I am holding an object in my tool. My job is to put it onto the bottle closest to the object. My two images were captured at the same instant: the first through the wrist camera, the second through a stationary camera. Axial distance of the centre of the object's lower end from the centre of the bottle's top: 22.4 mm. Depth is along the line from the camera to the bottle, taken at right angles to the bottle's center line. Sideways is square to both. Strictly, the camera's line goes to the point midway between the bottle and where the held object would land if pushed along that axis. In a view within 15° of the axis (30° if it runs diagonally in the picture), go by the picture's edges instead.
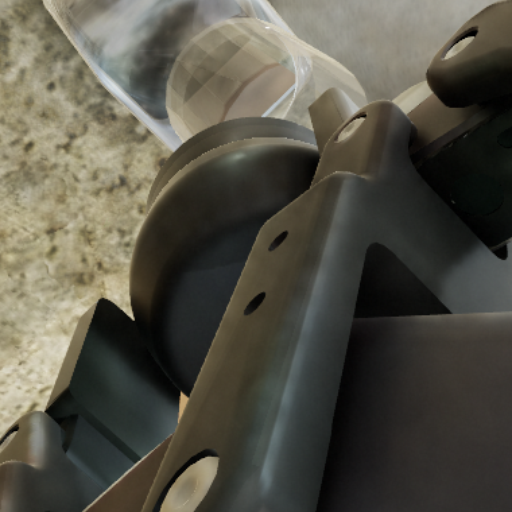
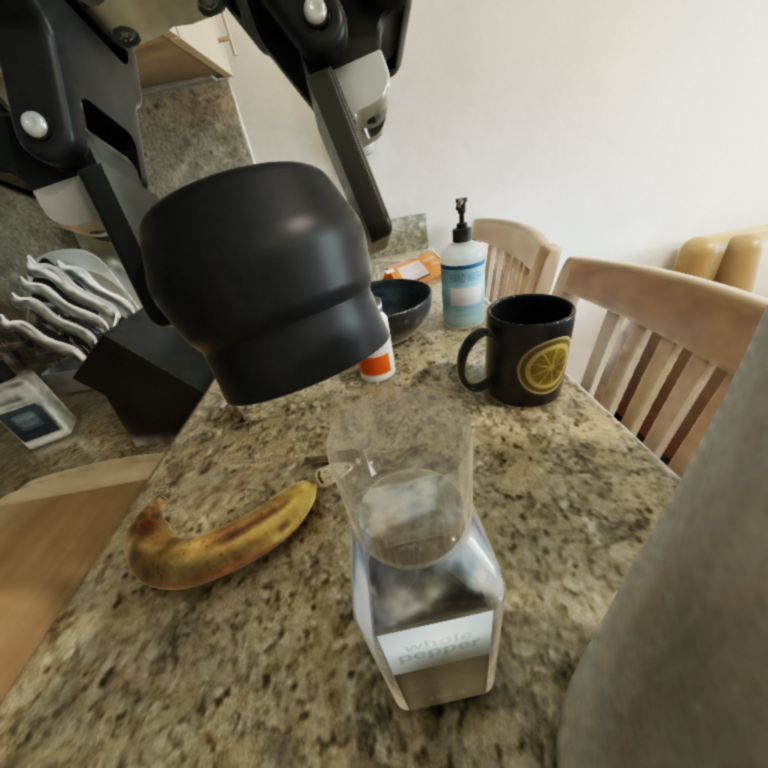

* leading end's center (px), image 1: (253,219)
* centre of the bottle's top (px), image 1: (297,141)
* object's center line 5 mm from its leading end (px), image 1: (256,229)
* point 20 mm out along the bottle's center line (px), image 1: (335,173)
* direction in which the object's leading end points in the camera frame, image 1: [-0.11, -0.30, 0.95]
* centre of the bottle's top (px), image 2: (396,427)
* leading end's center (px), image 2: (310,363)
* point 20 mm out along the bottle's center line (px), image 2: (387,371)
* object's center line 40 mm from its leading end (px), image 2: (242,213)
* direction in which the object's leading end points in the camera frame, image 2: [0.33, 0.88, 0.33]
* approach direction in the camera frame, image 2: [0.15, 0.82, 0.56]
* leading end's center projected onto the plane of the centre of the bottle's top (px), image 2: (330,422)
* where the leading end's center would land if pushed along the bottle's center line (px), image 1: (218,177)
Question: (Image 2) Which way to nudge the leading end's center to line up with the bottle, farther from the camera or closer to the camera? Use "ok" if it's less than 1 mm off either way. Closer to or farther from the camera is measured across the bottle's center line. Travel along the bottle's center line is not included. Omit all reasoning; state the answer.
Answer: closer
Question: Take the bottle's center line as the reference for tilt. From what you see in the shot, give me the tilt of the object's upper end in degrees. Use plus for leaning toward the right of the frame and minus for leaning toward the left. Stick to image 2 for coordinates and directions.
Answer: -7.8°
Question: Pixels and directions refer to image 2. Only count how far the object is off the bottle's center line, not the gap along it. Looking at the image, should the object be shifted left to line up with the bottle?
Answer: No
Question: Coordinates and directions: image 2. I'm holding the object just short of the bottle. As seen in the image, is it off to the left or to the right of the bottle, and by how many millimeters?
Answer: To the left, 20 mm
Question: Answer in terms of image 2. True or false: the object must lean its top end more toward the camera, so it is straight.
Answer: True
